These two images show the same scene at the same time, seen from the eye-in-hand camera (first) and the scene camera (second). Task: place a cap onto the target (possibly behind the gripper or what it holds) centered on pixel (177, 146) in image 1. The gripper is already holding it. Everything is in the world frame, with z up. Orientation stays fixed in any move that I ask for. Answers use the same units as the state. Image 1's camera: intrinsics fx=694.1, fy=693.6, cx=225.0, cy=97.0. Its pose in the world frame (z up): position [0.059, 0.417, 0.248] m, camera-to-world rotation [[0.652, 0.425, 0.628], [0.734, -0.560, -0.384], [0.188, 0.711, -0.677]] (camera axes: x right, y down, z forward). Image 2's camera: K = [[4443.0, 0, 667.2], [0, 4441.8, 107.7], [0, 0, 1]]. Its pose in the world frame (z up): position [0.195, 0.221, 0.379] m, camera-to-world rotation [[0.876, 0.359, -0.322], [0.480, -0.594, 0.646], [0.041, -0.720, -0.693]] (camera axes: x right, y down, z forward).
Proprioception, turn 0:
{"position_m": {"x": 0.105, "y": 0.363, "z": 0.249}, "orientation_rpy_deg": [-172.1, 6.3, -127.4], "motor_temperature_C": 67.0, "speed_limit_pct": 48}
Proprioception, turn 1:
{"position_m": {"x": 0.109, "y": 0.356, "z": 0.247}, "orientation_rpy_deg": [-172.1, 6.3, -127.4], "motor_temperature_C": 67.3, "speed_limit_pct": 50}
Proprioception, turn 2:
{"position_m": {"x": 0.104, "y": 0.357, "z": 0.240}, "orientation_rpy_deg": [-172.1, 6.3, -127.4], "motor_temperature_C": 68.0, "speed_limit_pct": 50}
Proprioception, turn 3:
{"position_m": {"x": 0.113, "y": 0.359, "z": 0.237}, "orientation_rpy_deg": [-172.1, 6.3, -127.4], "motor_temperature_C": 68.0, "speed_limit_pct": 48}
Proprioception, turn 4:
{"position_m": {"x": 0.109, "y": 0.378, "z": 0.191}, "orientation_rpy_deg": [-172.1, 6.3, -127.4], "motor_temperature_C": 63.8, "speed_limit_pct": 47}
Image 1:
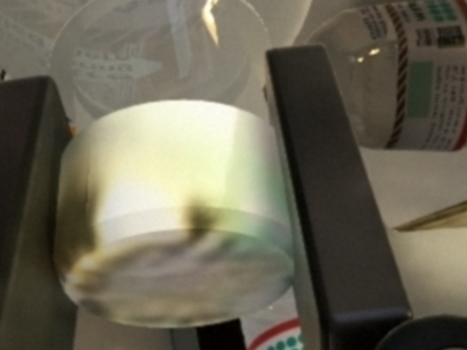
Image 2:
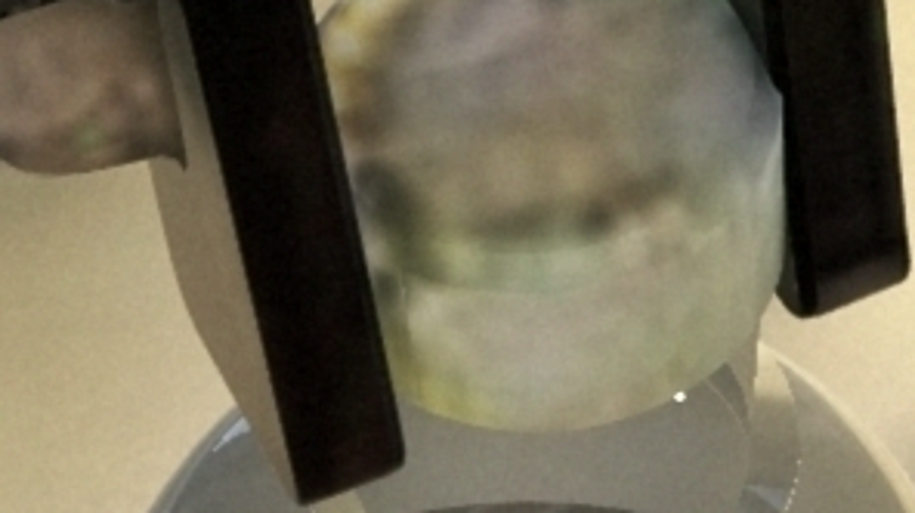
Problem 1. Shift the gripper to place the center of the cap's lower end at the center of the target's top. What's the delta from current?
{"x": 0.000, "y": 0.000, "z": -0.004}
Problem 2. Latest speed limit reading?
47%
